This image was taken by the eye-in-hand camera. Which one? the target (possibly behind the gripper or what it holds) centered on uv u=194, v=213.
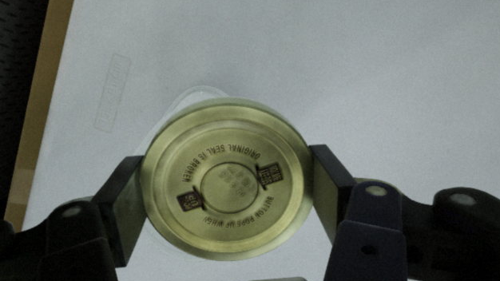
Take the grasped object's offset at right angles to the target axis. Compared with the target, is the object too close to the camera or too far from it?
Too close
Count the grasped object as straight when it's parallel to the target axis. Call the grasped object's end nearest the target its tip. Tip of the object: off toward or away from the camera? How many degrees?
Toward, 4.3°
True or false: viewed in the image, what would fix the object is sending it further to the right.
False
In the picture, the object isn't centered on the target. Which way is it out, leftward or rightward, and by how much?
Rightward, 13.9 mm
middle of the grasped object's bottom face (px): [228, 176]
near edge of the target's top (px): [198, 159]
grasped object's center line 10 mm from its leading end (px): [229, 189]
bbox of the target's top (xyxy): [136, 160, 250, 262]
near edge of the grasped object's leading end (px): [237, 96]
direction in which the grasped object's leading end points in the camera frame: [-0.05, -0.35, 0.94]
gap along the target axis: 26.3 mm
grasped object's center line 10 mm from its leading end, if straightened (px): [229, 187]
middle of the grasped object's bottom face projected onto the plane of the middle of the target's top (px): [227, 155]
